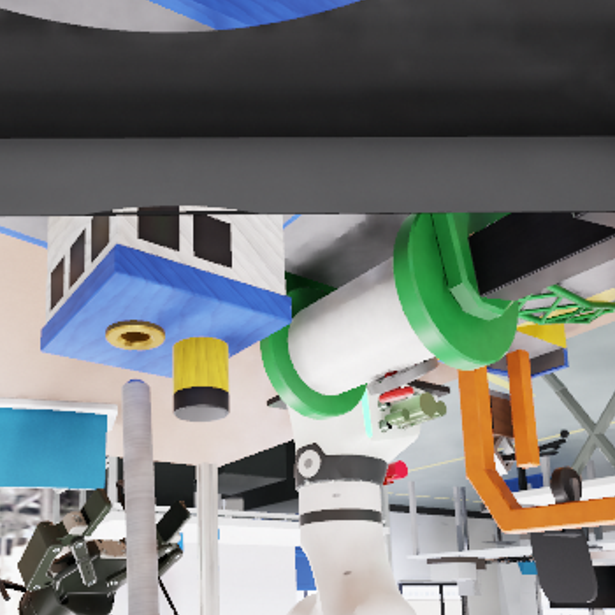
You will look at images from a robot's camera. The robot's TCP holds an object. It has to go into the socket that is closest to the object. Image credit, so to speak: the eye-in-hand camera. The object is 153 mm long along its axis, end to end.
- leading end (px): x=135, y=382
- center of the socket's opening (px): x=135, y=339
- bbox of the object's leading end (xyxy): [122, 376, 148, 388]
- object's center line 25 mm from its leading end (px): x=138, y=467
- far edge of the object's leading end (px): x=135, y=388
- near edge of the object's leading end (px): x=135, y=376
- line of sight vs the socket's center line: 67 degrees
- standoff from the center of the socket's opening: 13 mm
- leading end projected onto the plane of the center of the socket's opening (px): x=135, y=337

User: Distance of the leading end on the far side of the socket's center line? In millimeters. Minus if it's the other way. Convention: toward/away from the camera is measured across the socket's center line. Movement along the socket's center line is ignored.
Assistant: -2

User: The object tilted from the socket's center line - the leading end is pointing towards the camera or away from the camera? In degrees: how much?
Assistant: 6 degrees away

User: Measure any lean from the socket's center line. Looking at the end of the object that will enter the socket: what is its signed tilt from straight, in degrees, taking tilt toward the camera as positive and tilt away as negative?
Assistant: -6°

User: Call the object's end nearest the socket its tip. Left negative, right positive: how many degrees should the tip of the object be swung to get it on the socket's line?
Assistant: 2°
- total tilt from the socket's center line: 7 degrees
